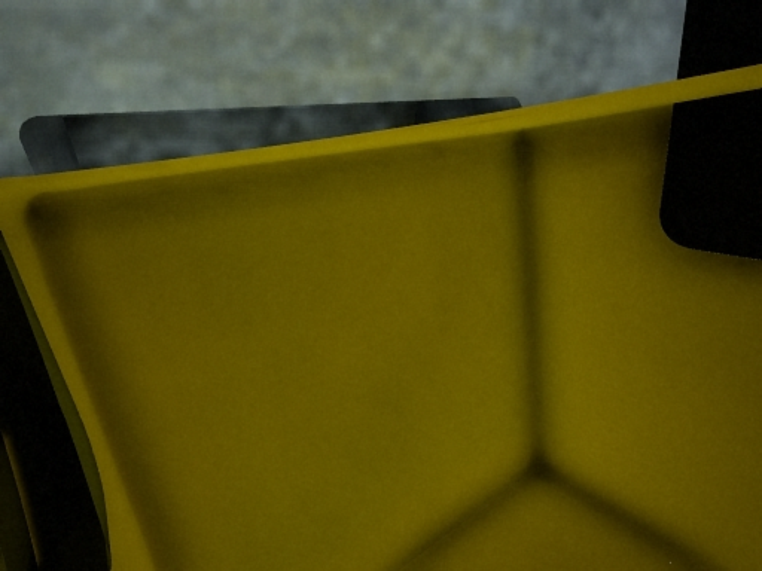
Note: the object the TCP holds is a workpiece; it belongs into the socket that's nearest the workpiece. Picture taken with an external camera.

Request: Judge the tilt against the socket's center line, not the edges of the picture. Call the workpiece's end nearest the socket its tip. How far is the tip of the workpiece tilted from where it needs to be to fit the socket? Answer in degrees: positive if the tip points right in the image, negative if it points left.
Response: -16°
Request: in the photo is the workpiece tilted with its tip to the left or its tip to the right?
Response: left
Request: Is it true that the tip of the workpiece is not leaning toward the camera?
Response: Yes
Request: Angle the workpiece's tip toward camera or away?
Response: toward
